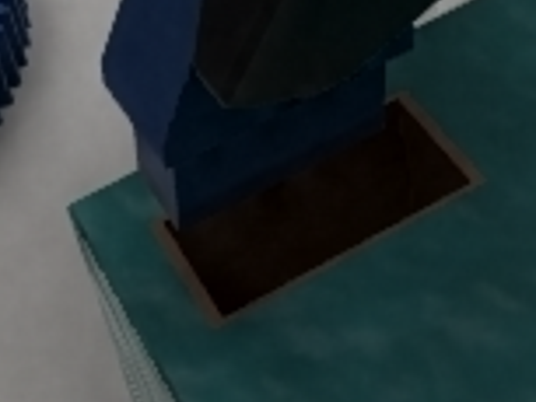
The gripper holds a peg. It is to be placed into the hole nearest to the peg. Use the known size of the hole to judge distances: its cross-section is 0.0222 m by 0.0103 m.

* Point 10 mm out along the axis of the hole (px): (298, 117)
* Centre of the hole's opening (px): (315, 202)

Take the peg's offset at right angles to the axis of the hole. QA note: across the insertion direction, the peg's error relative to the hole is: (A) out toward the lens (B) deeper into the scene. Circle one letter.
B
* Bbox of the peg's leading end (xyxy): [137, 75, 384, 233]
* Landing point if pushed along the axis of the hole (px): (272, 196)

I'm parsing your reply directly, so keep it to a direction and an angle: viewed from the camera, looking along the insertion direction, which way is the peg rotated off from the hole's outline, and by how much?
counterclockwise 2.9°

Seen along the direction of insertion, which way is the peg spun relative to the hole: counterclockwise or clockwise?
It's spun counterclockwise.

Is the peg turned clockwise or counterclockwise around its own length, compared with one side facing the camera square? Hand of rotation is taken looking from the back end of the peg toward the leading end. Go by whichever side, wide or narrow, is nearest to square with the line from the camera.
Counterclockwise

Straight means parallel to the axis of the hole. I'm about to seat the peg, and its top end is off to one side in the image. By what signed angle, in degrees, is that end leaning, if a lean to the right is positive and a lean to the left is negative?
6.7°

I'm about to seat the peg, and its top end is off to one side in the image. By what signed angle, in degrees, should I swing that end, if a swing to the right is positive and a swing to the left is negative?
-6.7°
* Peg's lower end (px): (261, 150)
